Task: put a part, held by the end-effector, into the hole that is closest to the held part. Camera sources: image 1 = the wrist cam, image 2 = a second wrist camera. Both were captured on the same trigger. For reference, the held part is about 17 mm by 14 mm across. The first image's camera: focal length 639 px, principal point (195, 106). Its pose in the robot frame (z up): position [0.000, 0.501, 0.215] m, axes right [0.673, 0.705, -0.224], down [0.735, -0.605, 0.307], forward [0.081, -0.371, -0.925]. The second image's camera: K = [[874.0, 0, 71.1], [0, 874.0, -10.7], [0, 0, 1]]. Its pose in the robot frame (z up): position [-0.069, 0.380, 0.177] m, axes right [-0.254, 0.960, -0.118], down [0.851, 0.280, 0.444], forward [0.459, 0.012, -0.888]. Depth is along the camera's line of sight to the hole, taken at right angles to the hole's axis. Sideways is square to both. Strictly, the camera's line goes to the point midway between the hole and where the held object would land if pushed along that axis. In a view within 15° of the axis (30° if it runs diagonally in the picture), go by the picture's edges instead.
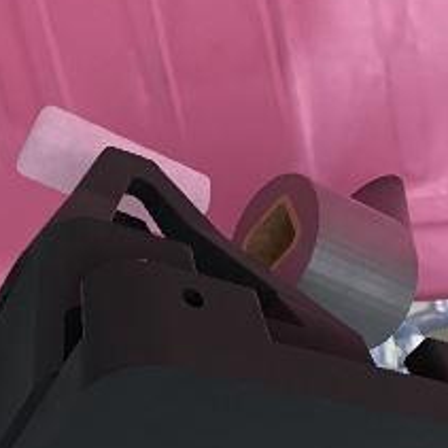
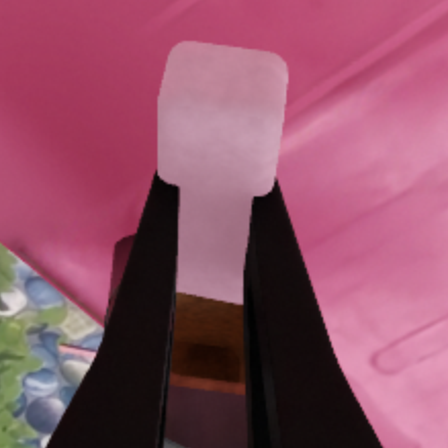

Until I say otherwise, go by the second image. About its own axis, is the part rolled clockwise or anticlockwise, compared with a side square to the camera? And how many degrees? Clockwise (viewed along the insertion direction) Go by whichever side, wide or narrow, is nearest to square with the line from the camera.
clockwise, 4°
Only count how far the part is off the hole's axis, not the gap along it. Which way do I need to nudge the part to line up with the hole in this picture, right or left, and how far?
Right, 4.4 mm
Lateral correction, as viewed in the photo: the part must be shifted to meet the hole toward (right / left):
Right
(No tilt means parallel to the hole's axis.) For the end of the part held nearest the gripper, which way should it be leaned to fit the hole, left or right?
right
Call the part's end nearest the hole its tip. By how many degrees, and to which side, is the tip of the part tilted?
7° to the right
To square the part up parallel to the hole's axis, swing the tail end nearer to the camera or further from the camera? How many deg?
nearer, 6°
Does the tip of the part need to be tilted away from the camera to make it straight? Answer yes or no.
yes
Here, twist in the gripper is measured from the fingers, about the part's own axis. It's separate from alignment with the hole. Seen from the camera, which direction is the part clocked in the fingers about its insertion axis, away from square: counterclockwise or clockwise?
clockwise
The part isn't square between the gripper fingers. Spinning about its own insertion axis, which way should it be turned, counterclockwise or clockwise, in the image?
counterclockwise
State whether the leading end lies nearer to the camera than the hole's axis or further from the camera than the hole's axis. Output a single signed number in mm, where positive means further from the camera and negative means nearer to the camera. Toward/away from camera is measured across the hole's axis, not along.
+3.3
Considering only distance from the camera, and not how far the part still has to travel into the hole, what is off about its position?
It is too far from the camera
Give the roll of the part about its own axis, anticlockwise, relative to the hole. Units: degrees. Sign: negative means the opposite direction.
-7
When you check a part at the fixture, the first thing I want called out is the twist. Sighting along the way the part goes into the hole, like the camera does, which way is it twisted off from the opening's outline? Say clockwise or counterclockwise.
clockwise
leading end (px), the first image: (198, 211)
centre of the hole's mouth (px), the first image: (269, 240)
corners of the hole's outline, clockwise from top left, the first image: (283, 199), (297, 237), (255, 283), (244, 243)
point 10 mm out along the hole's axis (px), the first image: (241, 228)
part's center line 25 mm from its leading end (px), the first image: (116, 174)
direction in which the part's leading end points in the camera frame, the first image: [0.88, 0.43, 0.22]
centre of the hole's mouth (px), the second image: (213, 335)
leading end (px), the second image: (209, 267)
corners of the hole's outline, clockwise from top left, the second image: (165, 288), (262, 300), (263, 386), (160, 372)
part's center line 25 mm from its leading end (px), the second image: (216, 182)
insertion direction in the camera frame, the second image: [0.00, 0.63, 0.77]
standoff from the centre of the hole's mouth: 21.4 mm
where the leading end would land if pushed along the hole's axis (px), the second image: (196, 310)
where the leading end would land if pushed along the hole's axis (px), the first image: (259, 237)
